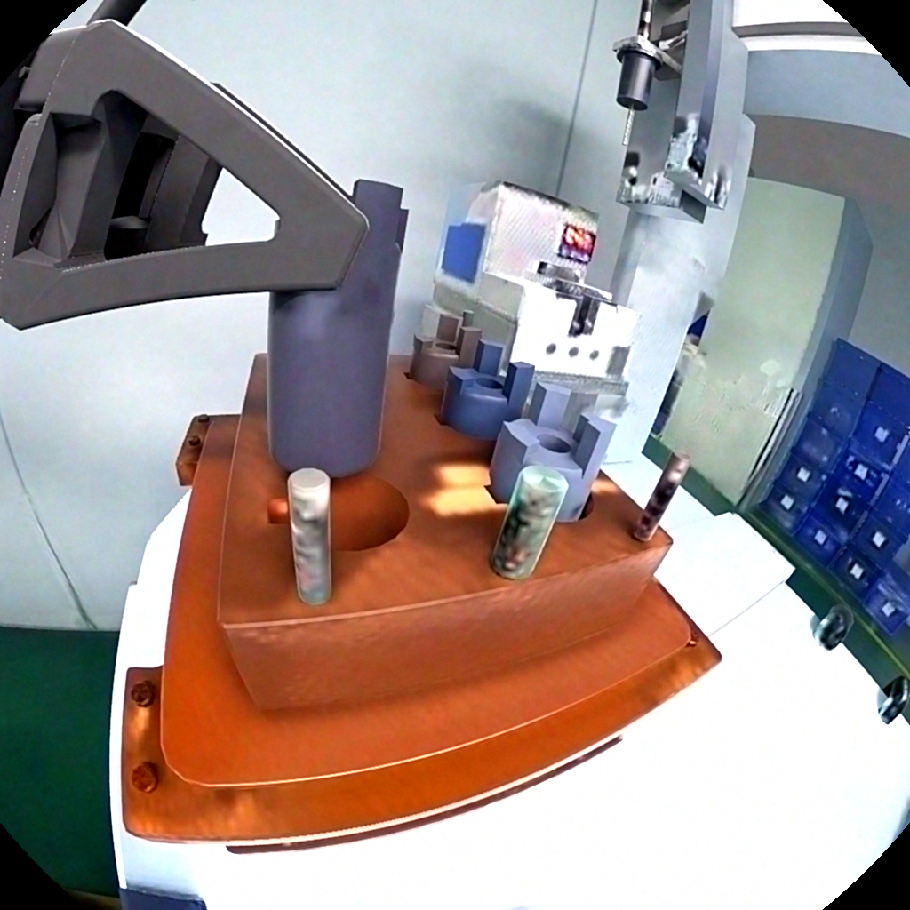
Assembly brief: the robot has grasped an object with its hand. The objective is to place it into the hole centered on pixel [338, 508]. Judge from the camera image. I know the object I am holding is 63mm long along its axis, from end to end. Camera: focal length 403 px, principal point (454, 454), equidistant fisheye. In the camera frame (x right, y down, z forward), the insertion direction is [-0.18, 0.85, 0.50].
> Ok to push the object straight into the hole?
Not yet. Tilt the object's rear end 4° nearer to the camera, pivoting on its leading end. Shift the object 4 mm to the right and 16 mm nearer to the camera. Then push it straight in.
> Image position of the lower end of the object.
(324, 449)
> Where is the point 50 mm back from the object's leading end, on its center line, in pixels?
(337, 244)
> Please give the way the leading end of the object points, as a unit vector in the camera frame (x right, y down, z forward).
[-0.16, 0.88, 0.44]
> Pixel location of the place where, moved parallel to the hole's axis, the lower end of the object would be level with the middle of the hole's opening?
(323, 468)
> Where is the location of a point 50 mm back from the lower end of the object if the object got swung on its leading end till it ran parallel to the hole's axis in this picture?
(339, 244)
